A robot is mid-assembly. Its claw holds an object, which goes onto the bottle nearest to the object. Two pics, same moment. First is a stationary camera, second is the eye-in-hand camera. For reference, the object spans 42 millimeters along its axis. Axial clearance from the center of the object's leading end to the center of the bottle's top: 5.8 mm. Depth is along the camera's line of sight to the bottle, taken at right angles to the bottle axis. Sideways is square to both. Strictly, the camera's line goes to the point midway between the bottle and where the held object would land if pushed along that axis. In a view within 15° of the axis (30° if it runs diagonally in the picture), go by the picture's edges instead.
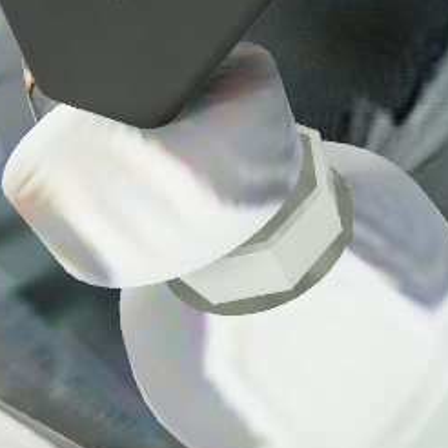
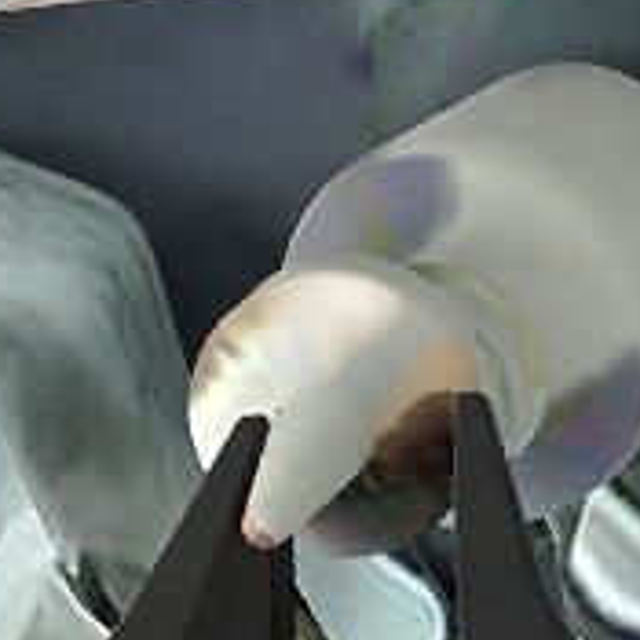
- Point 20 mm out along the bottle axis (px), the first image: (175, 75)
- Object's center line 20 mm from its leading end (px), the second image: (316, 444)
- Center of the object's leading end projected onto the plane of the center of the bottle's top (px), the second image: (368, 369)
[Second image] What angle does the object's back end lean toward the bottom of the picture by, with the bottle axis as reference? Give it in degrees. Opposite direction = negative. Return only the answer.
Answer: -2.0
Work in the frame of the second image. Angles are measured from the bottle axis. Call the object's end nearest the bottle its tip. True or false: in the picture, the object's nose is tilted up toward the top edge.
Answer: False
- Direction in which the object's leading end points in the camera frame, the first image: [0.33, 0.74, 0.58]
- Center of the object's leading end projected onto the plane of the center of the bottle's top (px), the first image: (193, 213)
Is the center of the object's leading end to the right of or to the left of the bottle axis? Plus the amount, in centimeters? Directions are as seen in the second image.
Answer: 0.62 cm left
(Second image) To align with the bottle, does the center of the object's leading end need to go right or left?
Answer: Right
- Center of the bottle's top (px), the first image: (228, 180)
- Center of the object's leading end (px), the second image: (353, 385)
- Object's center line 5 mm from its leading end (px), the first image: (162, 160)
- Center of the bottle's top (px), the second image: (410, 404)
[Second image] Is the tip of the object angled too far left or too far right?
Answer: Too far left
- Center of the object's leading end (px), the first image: (177, 187)
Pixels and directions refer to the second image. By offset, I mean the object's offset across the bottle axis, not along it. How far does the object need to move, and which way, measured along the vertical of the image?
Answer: 4.4 mm toward the bottom
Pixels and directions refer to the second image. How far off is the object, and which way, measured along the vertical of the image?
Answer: 4.4 mm toward the top
